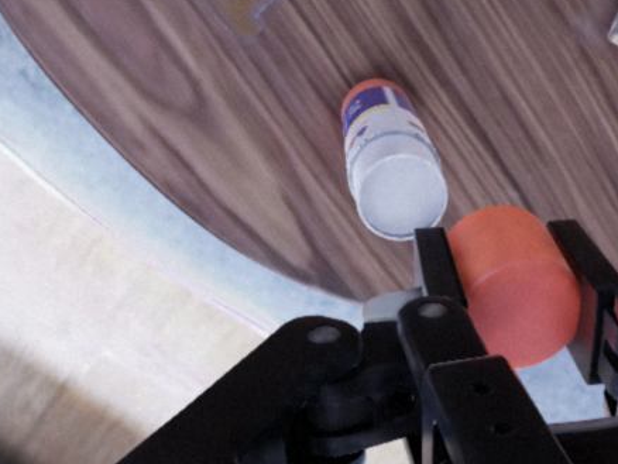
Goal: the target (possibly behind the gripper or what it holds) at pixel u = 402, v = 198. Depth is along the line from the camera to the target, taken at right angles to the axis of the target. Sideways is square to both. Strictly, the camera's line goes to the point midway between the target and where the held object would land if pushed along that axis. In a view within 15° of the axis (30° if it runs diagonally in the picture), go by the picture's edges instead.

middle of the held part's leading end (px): [495, 258]
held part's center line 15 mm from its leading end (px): [510, 292]
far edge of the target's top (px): [419, 237]
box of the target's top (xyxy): [355, 154, 447, 240]
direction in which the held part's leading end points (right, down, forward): [-0.06, -0.29, 0.95]
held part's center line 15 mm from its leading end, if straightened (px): [511, 287]
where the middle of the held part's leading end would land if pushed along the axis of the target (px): [472, 214]
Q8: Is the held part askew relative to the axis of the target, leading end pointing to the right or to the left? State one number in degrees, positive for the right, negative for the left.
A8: 2
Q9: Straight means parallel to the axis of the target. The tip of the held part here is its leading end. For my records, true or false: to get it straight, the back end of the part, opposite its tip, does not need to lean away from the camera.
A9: True
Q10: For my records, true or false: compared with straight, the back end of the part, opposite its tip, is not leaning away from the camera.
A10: False
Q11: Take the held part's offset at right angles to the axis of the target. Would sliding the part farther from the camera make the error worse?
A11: Yes
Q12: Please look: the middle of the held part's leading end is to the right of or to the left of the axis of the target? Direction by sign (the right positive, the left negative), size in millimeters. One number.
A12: 15
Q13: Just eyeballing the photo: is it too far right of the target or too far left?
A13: It's too far right.
